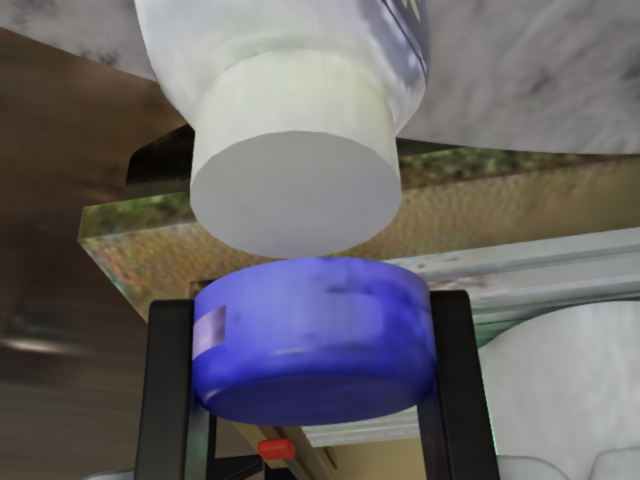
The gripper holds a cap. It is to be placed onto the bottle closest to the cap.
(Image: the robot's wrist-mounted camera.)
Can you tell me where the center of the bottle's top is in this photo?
[296, 203]
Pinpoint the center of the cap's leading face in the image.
[311, 302]
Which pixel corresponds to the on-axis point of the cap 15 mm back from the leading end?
[316, 389]
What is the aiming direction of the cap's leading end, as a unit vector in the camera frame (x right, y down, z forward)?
[-0.05, -0.89, 0.45]
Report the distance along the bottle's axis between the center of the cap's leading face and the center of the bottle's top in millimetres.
15.0 mm
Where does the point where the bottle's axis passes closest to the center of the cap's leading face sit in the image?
[298, 277]
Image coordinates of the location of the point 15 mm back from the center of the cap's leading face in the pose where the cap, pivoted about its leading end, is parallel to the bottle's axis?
[315, 385]
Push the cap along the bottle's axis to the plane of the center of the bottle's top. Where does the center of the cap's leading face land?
[309, 230]
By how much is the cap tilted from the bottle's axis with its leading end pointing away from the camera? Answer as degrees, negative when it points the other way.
-8
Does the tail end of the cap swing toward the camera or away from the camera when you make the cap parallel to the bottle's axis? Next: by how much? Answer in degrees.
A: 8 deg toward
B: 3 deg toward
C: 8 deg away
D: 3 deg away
A
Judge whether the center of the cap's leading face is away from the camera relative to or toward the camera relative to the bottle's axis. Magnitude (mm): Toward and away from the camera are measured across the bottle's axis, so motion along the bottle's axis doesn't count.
away, 8.4 mm
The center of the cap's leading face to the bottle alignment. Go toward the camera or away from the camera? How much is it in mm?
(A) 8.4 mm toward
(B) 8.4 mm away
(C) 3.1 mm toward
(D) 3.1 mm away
A
